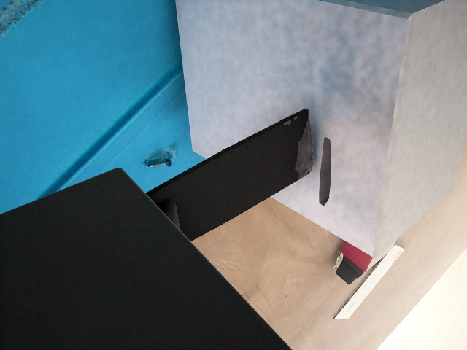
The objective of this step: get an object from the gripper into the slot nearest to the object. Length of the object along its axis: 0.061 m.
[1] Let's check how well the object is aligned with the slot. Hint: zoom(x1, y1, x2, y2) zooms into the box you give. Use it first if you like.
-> zoom(130, 20, 350, 240)
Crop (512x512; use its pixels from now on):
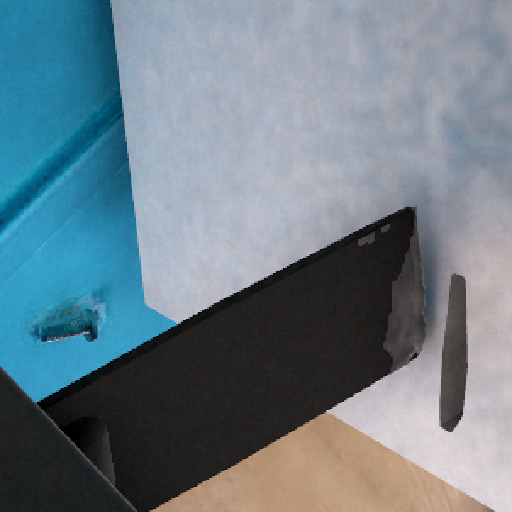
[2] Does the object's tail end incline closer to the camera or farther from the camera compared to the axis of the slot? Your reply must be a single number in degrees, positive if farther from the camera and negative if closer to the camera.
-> +1
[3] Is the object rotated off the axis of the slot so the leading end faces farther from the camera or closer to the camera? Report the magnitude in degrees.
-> closer, 1 degree
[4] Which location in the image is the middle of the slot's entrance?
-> (455, 357)
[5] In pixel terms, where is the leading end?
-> (424, 281)
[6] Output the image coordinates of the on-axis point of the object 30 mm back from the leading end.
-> (128, 446)
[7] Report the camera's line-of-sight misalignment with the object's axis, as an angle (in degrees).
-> 49 degrees
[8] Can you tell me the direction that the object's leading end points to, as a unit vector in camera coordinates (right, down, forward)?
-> [0.76, -0.41, 0.51]
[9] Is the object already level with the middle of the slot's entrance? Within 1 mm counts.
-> yes
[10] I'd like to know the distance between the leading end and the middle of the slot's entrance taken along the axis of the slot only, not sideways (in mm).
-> 0.7 mm
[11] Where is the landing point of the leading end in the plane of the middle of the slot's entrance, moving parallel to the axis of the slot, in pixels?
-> (430, 278)
